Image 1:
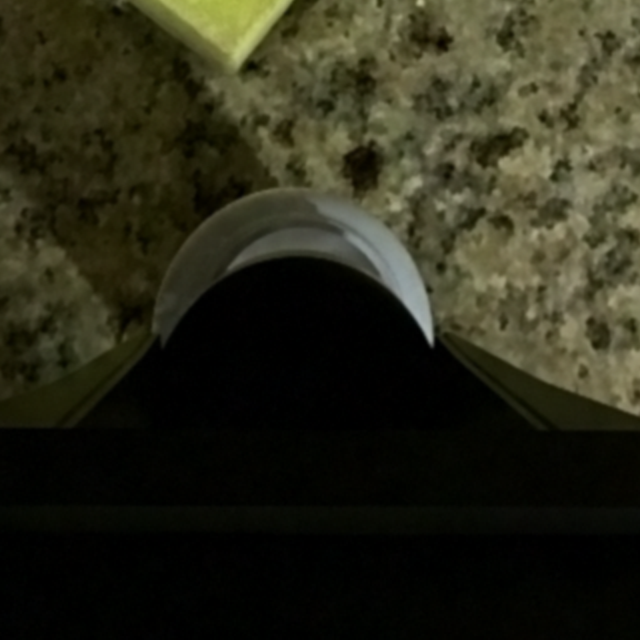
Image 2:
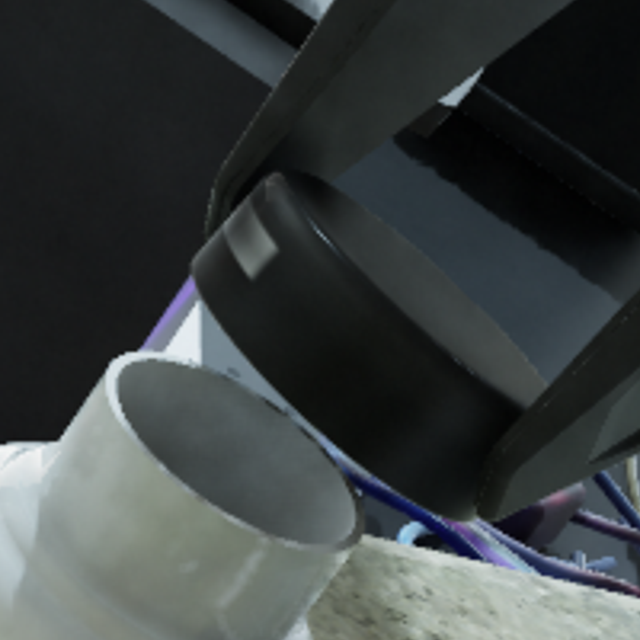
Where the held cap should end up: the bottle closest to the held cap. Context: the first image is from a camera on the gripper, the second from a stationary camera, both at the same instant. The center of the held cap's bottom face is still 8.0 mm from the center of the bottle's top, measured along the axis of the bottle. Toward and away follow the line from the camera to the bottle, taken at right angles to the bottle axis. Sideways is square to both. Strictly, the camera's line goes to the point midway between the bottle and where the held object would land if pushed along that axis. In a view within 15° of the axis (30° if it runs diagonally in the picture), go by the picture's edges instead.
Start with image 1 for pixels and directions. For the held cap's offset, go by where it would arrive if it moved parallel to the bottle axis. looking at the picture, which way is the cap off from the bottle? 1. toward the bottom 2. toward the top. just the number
1
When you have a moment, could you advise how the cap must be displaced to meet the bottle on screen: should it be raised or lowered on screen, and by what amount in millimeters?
Raised, 9.9 mm
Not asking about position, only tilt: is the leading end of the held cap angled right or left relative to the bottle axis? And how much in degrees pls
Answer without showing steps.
right, 4 deg
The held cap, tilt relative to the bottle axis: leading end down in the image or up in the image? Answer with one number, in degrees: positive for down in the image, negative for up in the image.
-12
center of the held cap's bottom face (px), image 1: (297, 393)
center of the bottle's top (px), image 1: (302, 323)
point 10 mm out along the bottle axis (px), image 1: (306, 319)
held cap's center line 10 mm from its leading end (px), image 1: (297, 409)
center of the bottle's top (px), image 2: (236, 449)
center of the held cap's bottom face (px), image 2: (332, 390)
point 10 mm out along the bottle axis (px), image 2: (288, 376)
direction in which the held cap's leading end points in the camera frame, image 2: [-0.64, 0.71, 0.29]
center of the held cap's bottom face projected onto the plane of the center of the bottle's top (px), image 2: (291, 447)
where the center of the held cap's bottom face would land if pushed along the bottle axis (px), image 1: (294, 393)
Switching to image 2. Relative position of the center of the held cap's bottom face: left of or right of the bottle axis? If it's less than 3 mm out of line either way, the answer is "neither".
right
